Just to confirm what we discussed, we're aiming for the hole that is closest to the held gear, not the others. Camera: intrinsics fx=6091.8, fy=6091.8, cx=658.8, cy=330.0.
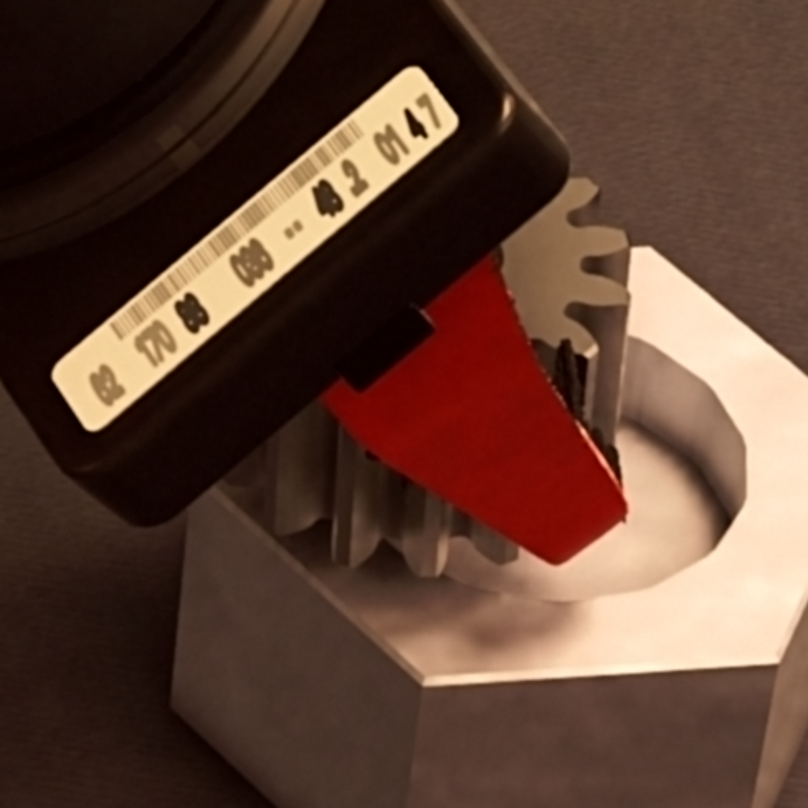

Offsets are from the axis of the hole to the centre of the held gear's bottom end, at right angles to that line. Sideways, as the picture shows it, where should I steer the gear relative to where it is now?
Further right
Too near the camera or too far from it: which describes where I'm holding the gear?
Too near the camera.
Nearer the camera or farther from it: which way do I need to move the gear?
Farther from it.
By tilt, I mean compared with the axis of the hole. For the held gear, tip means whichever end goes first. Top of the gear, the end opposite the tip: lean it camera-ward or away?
Away
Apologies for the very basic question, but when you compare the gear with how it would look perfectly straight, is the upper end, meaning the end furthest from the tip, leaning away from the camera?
No
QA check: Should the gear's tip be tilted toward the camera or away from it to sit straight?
The tip should be tilted 2° toward the camera.
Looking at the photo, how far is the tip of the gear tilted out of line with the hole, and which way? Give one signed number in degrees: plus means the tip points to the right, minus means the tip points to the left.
2°
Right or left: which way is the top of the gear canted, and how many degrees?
Left, 2 degrees
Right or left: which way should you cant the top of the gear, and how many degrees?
Right, 2 degrees
